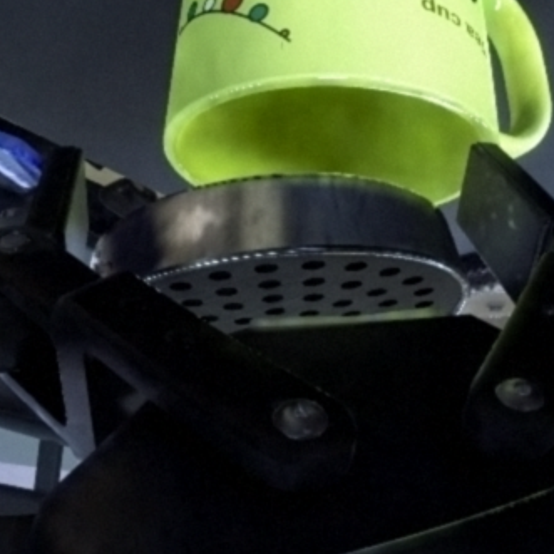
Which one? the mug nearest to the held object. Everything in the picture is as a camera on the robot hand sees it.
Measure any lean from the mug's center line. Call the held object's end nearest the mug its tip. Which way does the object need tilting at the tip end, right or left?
Right
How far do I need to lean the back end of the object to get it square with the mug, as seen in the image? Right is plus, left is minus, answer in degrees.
-9°
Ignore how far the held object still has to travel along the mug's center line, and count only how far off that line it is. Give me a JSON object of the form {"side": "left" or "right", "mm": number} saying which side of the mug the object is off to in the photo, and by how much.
{"side": "left", "mm": 14.2}
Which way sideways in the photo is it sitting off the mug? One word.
left
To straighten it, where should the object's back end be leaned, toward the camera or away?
It should be leaned away from the camera.
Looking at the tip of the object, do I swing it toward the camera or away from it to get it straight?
Toward
